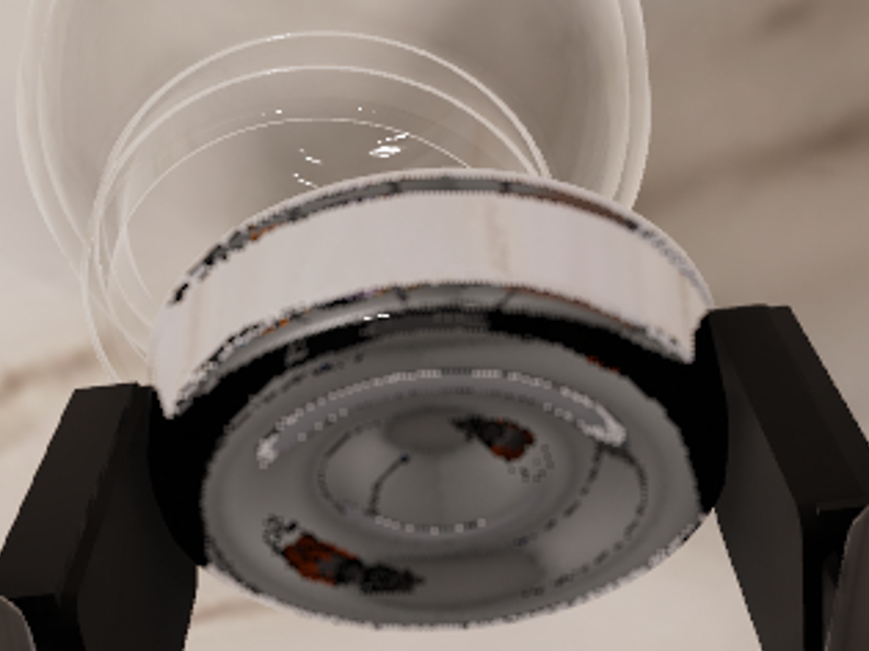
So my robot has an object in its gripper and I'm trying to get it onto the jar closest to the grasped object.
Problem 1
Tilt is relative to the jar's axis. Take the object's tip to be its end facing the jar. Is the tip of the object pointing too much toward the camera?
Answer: Yes
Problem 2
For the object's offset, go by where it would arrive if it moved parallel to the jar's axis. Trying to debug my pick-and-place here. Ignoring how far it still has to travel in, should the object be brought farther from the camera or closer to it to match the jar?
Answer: Farther
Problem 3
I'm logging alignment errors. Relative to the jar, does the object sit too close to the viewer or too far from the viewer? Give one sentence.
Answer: It sits too close to the viewer.
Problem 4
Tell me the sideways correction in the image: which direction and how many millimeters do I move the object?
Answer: Left, 10 mm
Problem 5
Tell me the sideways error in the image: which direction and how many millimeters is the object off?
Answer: Right, 10 mm
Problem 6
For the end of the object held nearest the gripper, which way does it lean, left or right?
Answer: right
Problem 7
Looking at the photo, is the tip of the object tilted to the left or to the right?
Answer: To the left.
